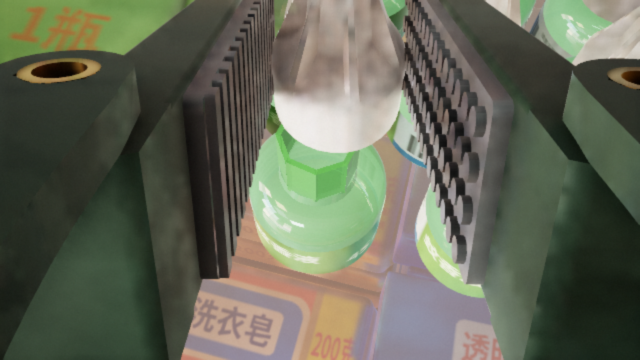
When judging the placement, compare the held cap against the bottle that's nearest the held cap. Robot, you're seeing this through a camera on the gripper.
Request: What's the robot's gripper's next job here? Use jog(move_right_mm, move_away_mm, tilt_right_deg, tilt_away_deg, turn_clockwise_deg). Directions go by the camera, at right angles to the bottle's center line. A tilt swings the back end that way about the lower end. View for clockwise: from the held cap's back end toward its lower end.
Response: jog(-4.0, 2.8, 1, 2, 0)
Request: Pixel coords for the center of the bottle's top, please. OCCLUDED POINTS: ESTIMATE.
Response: (318, 136)
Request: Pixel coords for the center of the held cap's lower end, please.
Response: (337, 97)
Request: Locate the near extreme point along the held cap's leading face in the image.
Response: (335, 153)
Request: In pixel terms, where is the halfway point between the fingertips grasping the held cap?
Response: (338, 35)
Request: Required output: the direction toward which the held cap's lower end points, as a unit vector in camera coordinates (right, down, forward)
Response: [0.01, 0.41, 0.91]
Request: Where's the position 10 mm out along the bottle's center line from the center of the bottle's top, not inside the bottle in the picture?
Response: (318, 115)
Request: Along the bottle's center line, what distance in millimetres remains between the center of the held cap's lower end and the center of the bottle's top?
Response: 22 mm
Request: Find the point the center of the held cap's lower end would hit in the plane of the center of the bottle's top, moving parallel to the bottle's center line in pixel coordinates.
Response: (333, 147)
